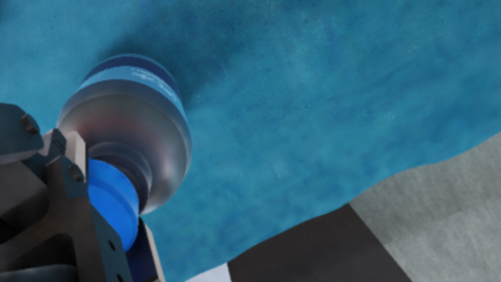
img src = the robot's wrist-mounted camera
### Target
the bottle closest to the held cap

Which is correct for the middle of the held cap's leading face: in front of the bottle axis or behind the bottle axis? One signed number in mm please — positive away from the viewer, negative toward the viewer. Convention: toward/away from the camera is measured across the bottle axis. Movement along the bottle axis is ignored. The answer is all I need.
3

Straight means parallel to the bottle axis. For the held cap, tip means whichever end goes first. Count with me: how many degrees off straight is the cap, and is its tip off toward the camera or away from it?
3 degrees, toward the camera.

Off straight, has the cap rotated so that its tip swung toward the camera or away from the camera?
Toward the camera

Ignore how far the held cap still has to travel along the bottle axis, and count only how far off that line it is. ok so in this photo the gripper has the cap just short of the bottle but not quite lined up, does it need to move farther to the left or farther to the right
farther to the right

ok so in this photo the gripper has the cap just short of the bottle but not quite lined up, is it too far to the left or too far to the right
too far to the left

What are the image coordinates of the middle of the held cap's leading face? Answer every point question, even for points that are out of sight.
[90, 202]

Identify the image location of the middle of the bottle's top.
[109, 193]

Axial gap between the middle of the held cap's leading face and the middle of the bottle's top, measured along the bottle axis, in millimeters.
4 mm

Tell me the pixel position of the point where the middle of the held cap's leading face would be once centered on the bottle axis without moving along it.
[108, 198]

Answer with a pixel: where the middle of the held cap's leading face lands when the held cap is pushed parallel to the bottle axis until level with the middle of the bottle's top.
[92, 197]
